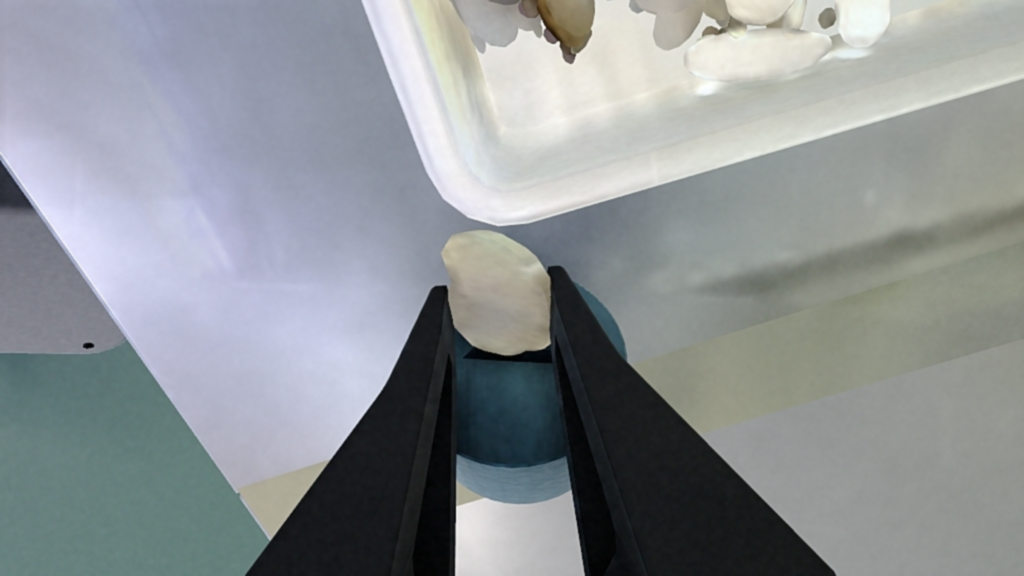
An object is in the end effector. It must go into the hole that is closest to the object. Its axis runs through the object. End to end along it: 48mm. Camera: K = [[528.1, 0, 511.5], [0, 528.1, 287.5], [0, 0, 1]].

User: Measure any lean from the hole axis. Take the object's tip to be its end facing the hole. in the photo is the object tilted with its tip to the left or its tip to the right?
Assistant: right
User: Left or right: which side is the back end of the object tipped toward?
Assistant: Left
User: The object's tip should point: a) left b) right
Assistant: a
